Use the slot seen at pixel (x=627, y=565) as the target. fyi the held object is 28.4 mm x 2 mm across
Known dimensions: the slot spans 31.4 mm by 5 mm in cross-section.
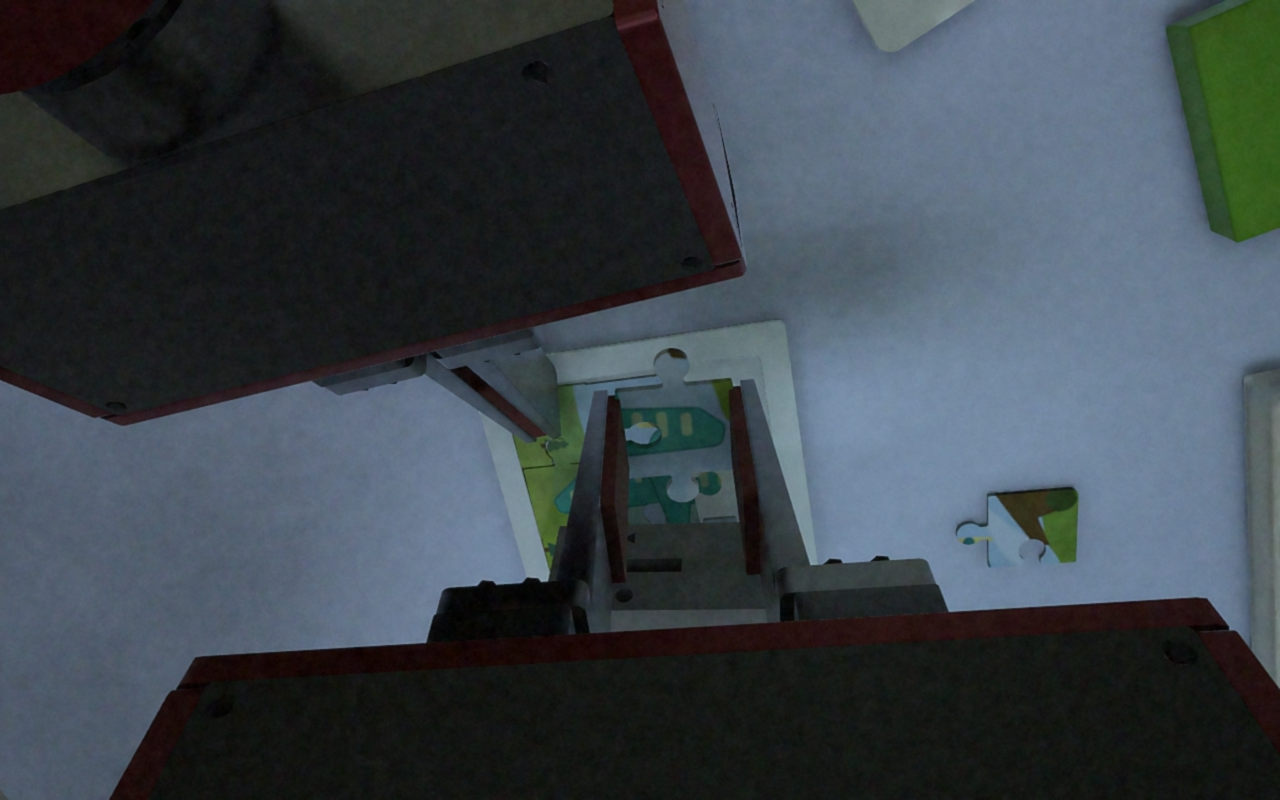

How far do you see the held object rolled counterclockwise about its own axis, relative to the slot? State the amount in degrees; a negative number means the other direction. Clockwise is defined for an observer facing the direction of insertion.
6.1

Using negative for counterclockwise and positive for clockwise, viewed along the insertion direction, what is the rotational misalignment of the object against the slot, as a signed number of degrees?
-6.1°

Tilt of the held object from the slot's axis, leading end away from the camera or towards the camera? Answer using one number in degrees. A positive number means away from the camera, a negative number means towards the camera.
0.6

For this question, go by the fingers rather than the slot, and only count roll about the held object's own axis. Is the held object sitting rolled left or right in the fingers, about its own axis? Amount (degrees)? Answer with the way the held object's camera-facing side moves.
Right, 1.4 degrees

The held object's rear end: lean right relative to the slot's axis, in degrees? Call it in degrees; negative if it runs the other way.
1.3

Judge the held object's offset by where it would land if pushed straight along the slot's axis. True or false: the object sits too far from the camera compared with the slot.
False

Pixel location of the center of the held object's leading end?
(683, 499)

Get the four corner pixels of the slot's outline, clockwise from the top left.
(575, 560), (682, 558), (681, 571), (573, 573)

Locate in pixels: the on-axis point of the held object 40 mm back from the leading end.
(672, 381)

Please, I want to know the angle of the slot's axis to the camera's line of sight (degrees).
41.9 degrees

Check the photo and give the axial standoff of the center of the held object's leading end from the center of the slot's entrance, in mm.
26.1 mm

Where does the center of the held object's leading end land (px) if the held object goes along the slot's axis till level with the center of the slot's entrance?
(691, 564)

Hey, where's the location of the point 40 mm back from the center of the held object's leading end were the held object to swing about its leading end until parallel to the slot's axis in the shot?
(668, 380)
